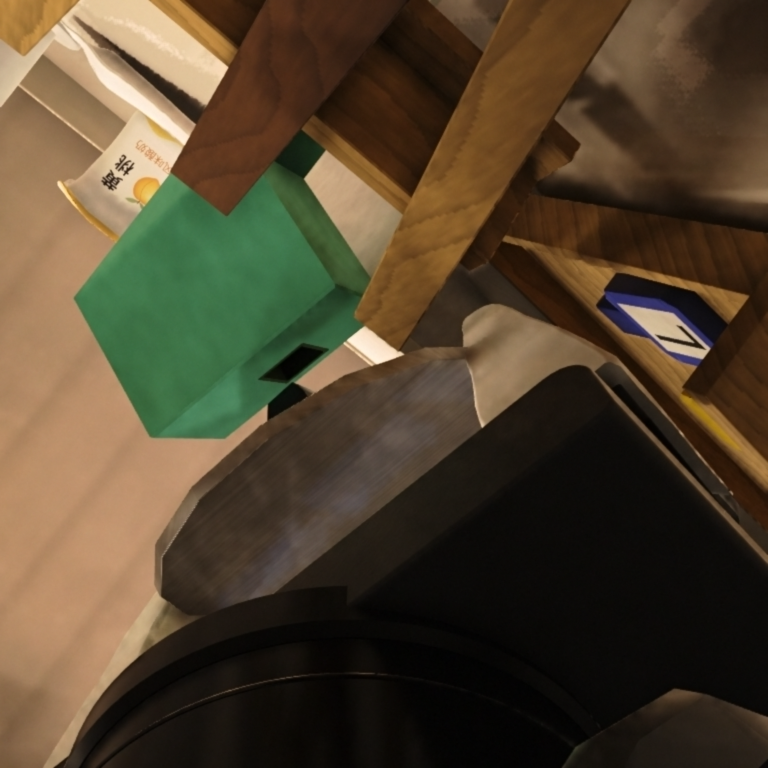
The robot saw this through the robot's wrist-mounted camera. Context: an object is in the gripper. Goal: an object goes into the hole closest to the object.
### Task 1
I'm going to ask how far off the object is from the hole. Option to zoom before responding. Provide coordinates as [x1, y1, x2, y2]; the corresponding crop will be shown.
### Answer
[140, 300, 380, 540]
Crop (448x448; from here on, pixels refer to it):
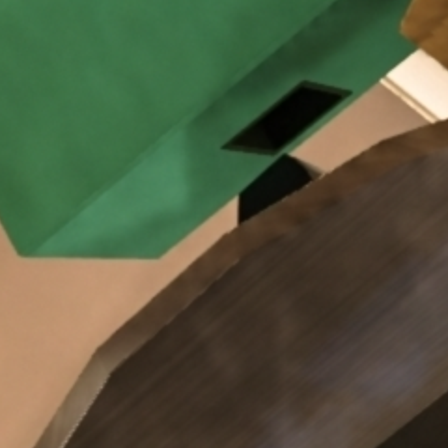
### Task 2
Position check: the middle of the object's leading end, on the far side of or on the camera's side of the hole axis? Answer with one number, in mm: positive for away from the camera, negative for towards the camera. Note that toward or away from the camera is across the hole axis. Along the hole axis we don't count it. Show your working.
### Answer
Leading end at [277, 179], hole at [288, 119]
Gap along the axis ≈ 6.6 mm
Pushed straight in, it lands at [247, 131]
Its miss has a component of 11.3 px towards the camera
Scale that way ≈ 3.16 px/mm
Offset = 11.3 / 3.16 = 3.6 mm
Final answer: -3.6
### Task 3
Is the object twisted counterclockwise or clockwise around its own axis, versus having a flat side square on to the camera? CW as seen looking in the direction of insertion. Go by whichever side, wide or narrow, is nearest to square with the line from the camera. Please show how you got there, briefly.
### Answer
Across its leading end, its midline runs from [250, 203] to [304, 155]
Square to the camera, that would run from [245, 199] to [309, 160]
So it's rolled about 20° counterclockwise
Final answer: counterclockwise
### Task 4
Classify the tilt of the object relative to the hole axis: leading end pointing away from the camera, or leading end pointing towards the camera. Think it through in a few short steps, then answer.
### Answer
If it were straight, the object would be seen about 71° from end-on
It's seen about 61° from end-on
Its rear end leans 71 - 61 = 10° towards the camera, so its leading end points away from the camera
Final answer: away
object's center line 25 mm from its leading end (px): [391, 362]
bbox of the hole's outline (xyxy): [229, 86, 344, 150]
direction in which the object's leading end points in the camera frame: [-0.51, -0.73, 0.45]
